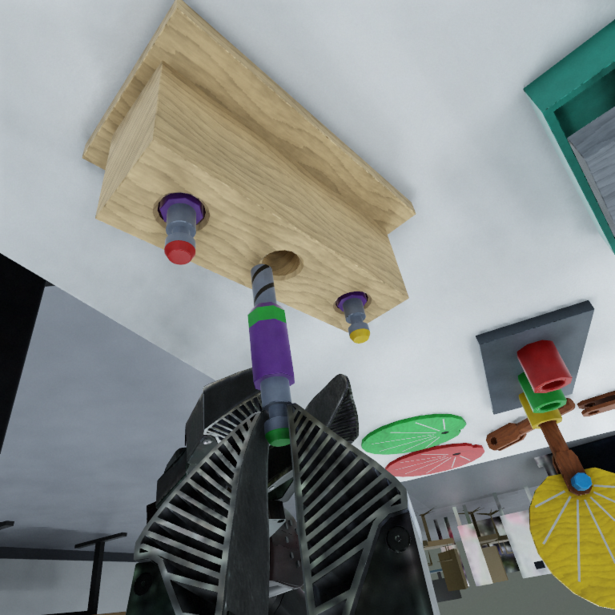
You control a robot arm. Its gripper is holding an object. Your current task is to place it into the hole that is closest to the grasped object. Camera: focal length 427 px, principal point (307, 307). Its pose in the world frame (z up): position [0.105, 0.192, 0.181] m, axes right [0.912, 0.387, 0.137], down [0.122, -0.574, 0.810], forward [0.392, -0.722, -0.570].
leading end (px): (260, 265)
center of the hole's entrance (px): (281, 266)
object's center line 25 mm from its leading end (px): (266, 314)
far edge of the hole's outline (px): (282, 279)
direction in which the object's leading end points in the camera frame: [-0.15, -0.81, 0.57]
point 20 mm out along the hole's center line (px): (286, 303)
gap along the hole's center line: 0.15 cm
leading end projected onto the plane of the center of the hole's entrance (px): (260, 263)
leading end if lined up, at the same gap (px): (281, 268)
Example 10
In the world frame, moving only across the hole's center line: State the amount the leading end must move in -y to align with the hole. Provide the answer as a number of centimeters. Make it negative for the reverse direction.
-0.04
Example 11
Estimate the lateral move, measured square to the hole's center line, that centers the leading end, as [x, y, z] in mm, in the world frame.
[9.2, 0.4, 0.0]
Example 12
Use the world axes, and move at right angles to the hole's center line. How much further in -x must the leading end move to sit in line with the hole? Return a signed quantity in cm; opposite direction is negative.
-0.92
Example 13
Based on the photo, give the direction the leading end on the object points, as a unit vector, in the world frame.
[-0.01, -0.01, -1.00]
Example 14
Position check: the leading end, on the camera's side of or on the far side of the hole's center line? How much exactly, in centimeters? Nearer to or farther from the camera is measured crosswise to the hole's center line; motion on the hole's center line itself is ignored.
0.33 cm to the camera's side
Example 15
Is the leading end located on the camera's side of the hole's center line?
yes
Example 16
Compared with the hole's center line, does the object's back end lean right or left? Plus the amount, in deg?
1° right
